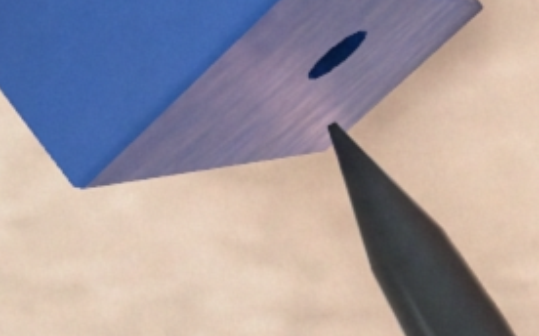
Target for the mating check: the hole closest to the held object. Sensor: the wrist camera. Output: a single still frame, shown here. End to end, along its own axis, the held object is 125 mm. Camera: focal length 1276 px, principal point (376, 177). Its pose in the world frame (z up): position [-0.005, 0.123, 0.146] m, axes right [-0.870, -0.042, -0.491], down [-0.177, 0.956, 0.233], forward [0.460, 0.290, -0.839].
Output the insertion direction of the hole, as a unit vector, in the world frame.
[0.74, -0.67, 0.00]

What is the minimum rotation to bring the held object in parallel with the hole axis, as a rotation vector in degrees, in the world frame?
[-3, -4, 6]

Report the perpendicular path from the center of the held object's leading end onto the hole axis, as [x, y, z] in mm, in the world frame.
[-1.4, -1.5, -5.7]

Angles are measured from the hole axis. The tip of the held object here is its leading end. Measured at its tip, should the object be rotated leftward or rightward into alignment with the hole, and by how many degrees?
Leftward, 7°

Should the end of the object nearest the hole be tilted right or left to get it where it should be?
left

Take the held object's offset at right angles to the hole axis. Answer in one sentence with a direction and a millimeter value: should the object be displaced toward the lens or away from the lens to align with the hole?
It should be displaced 3.8 mm away from the lens.

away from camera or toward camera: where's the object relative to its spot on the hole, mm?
toward camera, 3.8 mm

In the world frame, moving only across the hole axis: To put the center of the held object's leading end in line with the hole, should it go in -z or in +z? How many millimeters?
-z, 5.7 mm

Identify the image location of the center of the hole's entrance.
(337, 55)

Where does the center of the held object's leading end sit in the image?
(331, 124)

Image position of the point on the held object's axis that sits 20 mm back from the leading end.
(440, 305)

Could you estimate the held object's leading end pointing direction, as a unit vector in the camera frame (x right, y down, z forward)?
[-0.51, -0.85, 0.16]

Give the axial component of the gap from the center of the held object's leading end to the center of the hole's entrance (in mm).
5.9 mm

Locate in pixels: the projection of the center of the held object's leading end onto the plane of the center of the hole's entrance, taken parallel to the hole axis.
(294, 77)

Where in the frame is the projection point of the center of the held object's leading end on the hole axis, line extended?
(374, 100)

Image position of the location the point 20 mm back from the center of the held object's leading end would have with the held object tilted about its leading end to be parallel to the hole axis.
(463, 289)

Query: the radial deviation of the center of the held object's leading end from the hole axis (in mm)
6.0 mm
